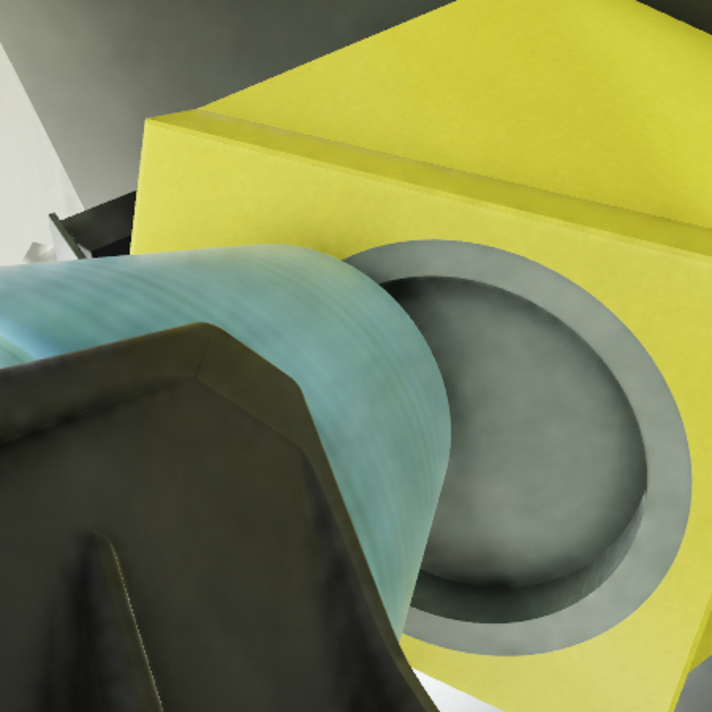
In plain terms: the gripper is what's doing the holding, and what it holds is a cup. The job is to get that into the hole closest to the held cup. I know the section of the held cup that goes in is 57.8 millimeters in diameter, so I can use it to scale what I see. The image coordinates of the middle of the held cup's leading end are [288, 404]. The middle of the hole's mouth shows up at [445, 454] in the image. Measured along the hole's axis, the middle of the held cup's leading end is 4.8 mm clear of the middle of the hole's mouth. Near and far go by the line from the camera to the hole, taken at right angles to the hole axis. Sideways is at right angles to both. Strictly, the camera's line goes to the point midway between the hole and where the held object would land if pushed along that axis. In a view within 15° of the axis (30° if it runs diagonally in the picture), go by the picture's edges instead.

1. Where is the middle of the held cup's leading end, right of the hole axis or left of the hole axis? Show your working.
Leading end at [288, 404], hole at [445, 454]
Gap along the axis ≈ 4.8 mm
Pushed straight in, it lands at [299, 394]
Its miss has a component of 150.7 px left
Scale that way ≈ 6.27 px/mm
Offset = 150.7 / 6.27 = 24.0 mm
Answer: Left

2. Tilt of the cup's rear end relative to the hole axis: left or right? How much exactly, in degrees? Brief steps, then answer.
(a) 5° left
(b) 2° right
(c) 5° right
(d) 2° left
Leading end at [288, 404]
10 mm back along its center line: [262, 426]
If it were straight, that would be at [263, 428]
The difference has a component of 1.9 px left
At about 6.47 px/mm, that's 1.9 / 6.47 = 0.3 mm
Its rear end leans asin(0.3 / 10) = 2° that way, so its leading end points right
Answer: d
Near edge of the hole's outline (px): [563, 322]
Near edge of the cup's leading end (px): [381, 281]
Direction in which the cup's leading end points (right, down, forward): [0.48, -0.18, 0.86]
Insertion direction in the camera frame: [0.46, -0.21, 0.86]
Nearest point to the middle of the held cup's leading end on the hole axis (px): [437, 467]
